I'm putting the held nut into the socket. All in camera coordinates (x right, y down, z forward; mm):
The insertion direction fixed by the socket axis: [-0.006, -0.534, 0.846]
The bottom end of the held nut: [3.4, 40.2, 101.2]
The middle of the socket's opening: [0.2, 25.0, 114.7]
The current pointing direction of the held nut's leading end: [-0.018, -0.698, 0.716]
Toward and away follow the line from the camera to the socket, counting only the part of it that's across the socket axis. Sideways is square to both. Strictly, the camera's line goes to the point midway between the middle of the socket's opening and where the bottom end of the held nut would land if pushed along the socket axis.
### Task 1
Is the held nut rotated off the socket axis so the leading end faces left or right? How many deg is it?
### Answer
0°

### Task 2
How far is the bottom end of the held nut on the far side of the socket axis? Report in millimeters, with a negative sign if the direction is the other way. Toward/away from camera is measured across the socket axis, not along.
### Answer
+5.7

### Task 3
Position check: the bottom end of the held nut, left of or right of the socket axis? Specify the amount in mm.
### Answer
right, 2.9 mm

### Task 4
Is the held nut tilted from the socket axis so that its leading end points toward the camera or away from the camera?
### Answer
toward
